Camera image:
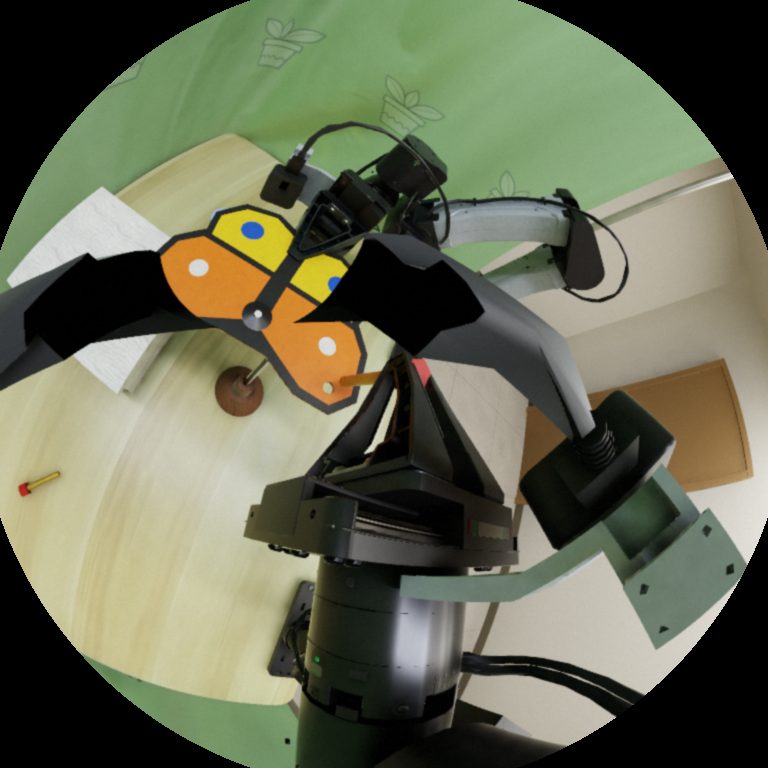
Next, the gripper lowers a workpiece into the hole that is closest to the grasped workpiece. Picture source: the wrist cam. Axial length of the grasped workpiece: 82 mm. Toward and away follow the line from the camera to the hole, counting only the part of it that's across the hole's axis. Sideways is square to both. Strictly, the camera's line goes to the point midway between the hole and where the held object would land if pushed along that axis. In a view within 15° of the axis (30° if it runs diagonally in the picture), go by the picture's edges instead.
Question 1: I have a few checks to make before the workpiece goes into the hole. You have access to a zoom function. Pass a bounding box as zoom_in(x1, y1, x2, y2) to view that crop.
zoom_in(300, 330, 400, 430)
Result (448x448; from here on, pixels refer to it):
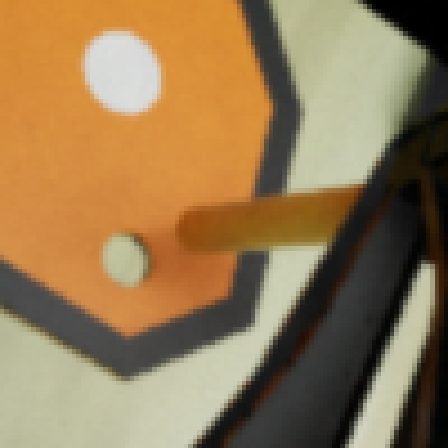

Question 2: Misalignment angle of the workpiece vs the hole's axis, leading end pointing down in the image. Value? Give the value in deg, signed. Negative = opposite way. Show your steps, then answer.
Leading end at (193, 231)
30 mm back along its center line: (290, 220)
If it were straight, that would be at (293, 186)
The difference has a component of 29.5 px down in the image
At about 6.78 px/mm, that's 29.5 / 6.78 = 4.4 mm
Its back end leans asin(4.4 / 30) = 8° that way, so its leading end points up in the image
Answer: -8

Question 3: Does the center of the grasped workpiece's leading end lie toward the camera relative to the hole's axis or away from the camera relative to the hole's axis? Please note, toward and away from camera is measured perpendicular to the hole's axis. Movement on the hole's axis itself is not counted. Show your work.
Leading end at (193, 231), hole at (127, 258)
Gap along the axis ≈ 16.4 mm
Pushed straight in, it lands at (147, 251)
Its miss has a component of 21.1 px away from the camera
Scale that way ≈ 4.87 px/mm
Offset = 21.1 / 4.87 = 4.3 mm
Answer: Away

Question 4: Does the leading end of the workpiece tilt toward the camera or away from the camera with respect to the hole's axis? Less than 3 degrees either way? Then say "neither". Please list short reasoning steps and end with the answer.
If it were straight, the workpiece would be seen about 33° from end-on
It's seen about 28° from end-on
Its back end leans 33 - 28 = 5° toward the camera, so its leading end points away from the camera
Answer: Away

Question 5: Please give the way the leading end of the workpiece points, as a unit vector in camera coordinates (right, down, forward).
[-0.60, 0.05, 0.80]

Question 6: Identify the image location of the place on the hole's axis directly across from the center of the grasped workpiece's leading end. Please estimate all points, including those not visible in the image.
(172, 238)
